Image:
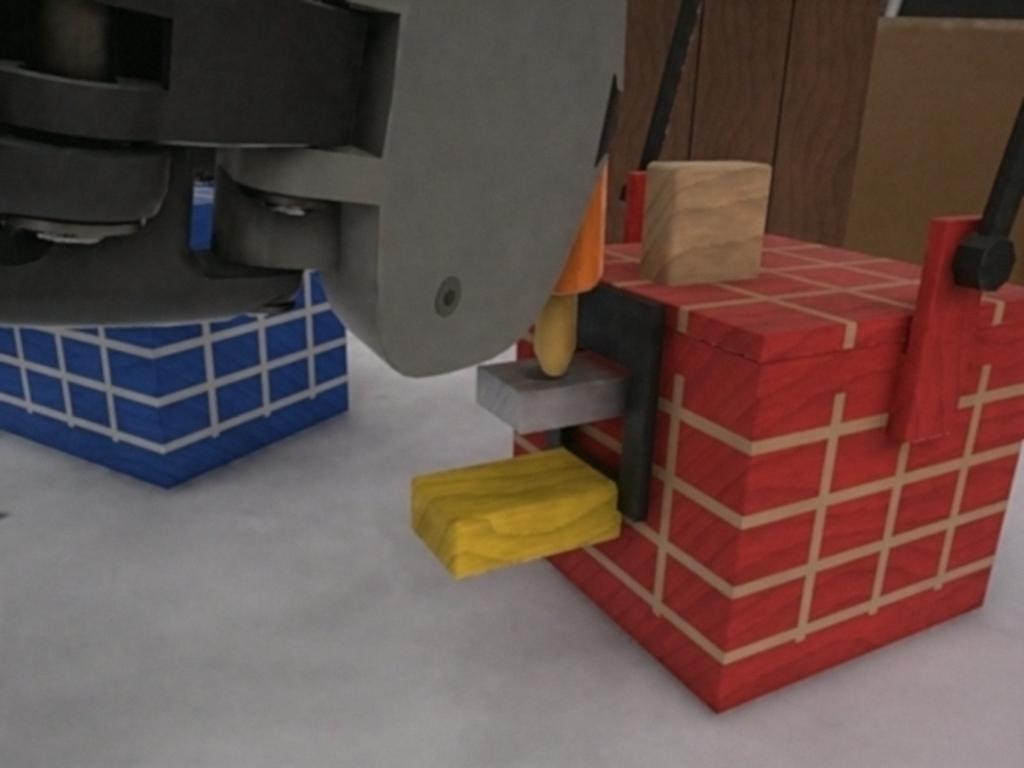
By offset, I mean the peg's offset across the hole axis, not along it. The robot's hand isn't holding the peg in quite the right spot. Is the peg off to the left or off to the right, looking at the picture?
It's off to the right.

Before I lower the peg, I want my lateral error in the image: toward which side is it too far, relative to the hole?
The right.

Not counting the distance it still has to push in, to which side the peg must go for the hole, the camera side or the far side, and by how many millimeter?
To the far side, 8.3 mm.

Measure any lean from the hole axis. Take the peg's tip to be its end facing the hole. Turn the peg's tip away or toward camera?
toward

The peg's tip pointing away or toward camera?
away

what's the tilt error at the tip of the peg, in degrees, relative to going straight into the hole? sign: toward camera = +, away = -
-7°
